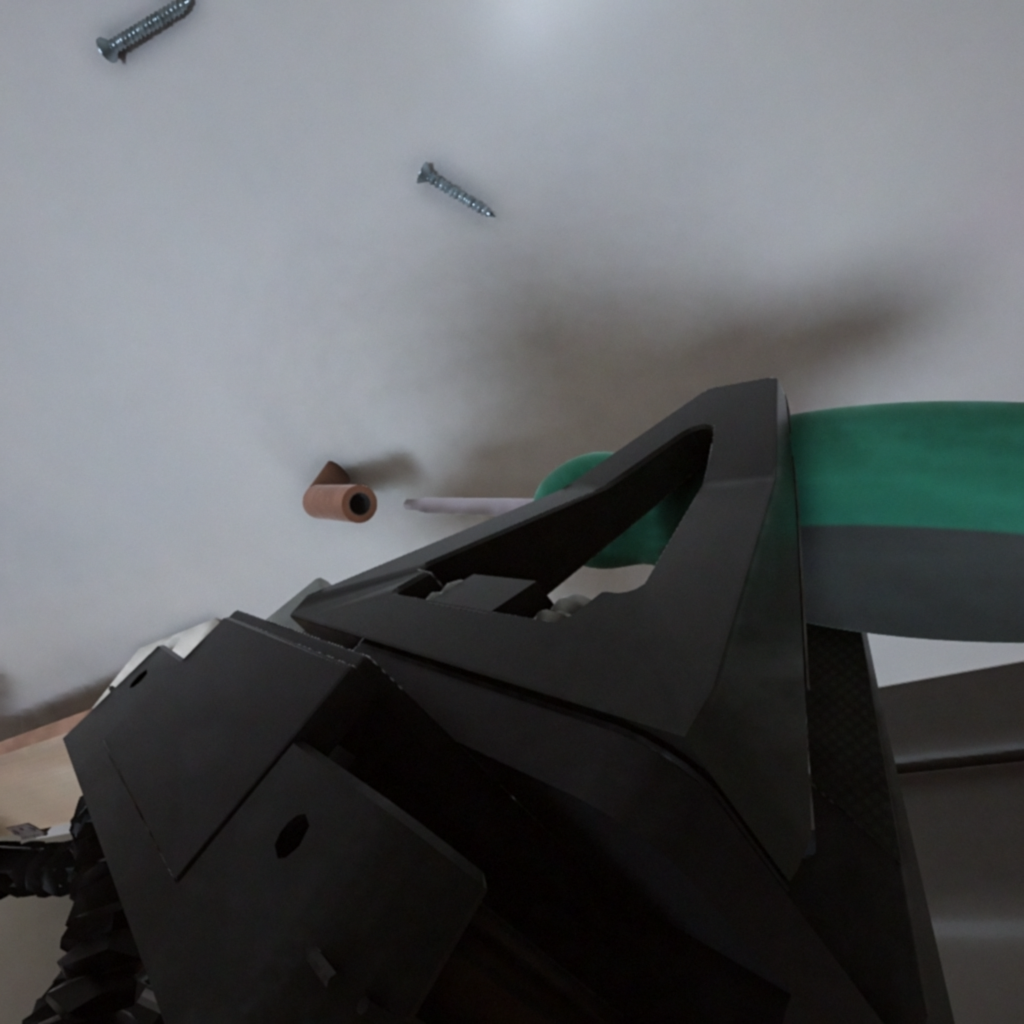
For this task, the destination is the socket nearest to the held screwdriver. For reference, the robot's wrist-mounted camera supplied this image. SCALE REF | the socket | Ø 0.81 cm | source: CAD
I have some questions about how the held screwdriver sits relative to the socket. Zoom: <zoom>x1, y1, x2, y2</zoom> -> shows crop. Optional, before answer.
<zoom>330, 430, 460, 560</zoom>
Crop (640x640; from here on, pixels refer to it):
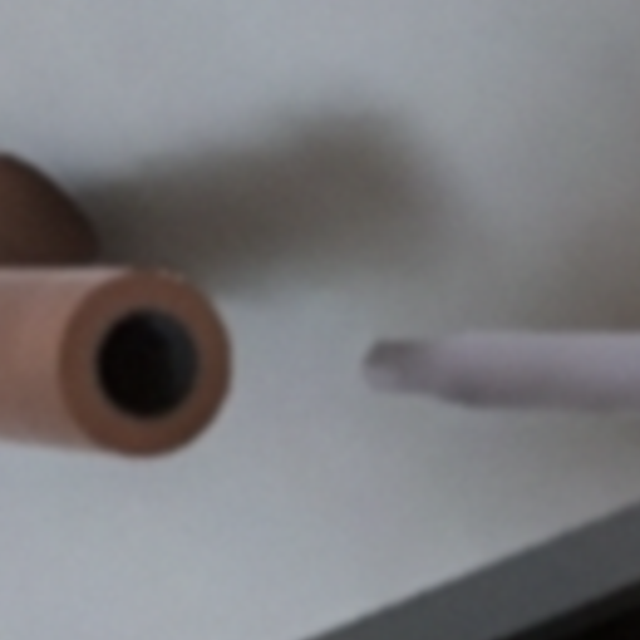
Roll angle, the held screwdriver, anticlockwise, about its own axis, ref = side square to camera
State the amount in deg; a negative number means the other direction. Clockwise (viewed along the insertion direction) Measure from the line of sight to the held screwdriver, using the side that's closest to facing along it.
-3
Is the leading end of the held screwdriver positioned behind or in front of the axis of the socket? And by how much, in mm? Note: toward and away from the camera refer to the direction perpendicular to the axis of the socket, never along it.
Behind, 3.7 mm
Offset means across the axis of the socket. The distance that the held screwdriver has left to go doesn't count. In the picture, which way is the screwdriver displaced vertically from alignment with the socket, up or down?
Up
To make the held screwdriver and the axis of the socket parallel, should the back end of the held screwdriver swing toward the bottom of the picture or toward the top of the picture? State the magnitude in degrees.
Down, 1°
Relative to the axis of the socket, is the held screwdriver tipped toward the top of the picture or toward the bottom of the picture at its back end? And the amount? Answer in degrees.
Up, 1°
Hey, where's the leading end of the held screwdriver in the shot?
(366, 367)
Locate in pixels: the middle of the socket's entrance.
(147, 364)
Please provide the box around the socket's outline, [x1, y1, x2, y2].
[96, 310, 197, 418]
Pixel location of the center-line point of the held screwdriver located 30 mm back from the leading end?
(607, 372)
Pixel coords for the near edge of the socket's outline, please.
(96, 361)
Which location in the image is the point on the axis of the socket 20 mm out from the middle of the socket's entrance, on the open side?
(269, 371)
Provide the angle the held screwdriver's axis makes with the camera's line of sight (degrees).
29°
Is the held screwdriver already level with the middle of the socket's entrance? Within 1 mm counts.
No
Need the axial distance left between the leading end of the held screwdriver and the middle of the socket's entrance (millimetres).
27.0 mm
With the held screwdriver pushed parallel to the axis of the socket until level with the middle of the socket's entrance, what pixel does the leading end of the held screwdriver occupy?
(193, 358)
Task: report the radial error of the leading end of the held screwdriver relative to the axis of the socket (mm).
3.8 mm
